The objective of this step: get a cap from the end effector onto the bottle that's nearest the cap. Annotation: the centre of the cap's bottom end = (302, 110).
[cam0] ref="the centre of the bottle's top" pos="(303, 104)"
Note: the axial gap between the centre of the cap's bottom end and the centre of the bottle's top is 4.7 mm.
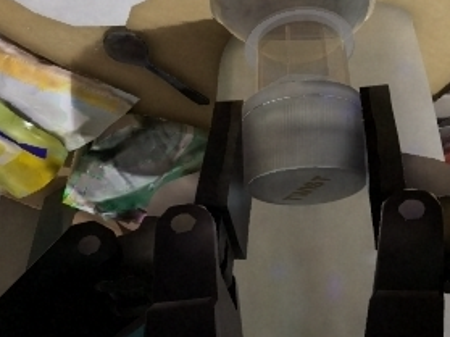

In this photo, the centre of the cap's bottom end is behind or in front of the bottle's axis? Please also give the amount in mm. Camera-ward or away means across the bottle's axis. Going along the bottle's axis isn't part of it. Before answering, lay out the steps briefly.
Leading end at (302, 110), bottle at (303, 104)
Gap along the axis ≈ 4.7 mm
Pushed straight on, it lands at (301, 96)
Its miss has a component of 8.0 px toward the viewer
Scale that way ≈ 2.27 px/mm
Offset = 8.0 / 2.27 = 3.5 mm
Answer: 3.5 mm in front

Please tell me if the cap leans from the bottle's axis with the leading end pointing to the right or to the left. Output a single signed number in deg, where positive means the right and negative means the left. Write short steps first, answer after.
Leading end at (302, 110)
20 mm back along its center line: (307, 182)
If it were straight, that would be at (306, 177)
The difference has a component of 0.3 px to the right
At about 4.26 px/mm, that's 0.3 / 4.26 = 0.1 mm
Its back end leans asin(0.1 / 20) = 0° that way
Answer: 0

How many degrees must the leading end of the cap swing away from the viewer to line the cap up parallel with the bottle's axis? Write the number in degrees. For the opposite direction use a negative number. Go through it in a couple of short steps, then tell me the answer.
If it were straight, the cap would be seen about 54° from end-on
It's seen about 63° from end-on
Its back end leans 63 - 54 = 9° away from the viewer, so its leading end points toward the viewer
Answer: 9
